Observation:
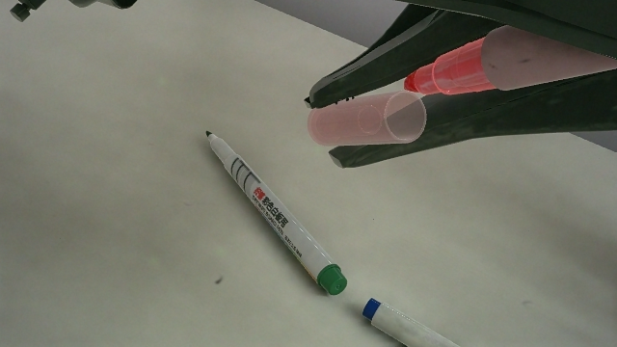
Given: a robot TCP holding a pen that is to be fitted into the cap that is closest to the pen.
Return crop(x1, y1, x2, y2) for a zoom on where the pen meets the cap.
crop(290, 0, 490, 200)
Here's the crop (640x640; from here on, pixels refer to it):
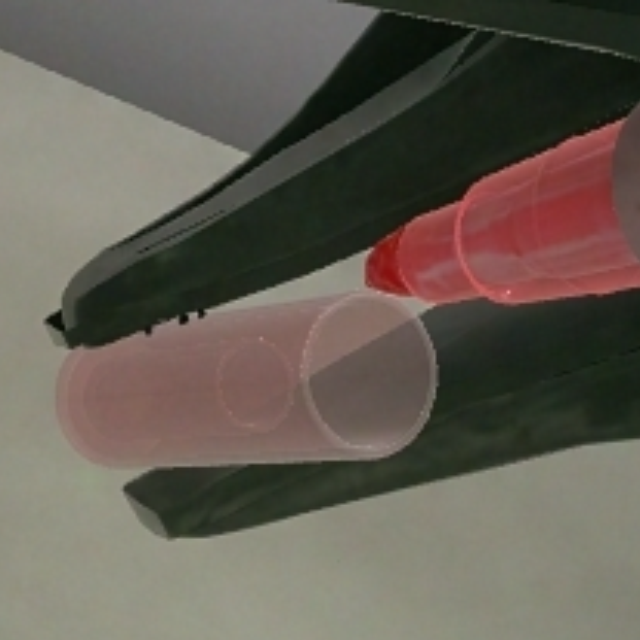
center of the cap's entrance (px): x=370, y=374
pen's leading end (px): x=369, y=273
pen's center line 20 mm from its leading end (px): x=589, y=211
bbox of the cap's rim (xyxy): [309, 300, 428, 446]
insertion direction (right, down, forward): [-0.43, -0.04, 0.90]
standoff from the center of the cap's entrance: 4.9 mm
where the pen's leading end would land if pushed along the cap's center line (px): x=328, y=280
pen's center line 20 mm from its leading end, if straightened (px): x=571, y=235
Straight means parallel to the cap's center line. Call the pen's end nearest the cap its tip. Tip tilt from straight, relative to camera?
5° toward the camera.
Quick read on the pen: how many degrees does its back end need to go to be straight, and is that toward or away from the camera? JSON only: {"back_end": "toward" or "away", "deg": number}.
{"back_end": "toward", "deg": 5}
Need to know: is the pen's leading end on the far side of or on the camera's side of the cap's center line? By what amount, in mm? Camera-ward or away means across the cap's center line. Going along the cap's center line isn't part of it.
camera's side, 2.7 mm
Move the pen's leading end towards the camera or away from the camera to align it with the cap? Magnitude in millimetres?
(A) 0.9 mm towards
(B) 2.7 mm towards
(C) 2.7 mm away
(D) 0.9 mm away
C
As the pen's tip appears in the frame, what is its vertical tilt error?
Tip tilted down
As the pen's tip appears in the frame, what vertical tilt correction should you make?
Tip tilted up
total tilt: 6°
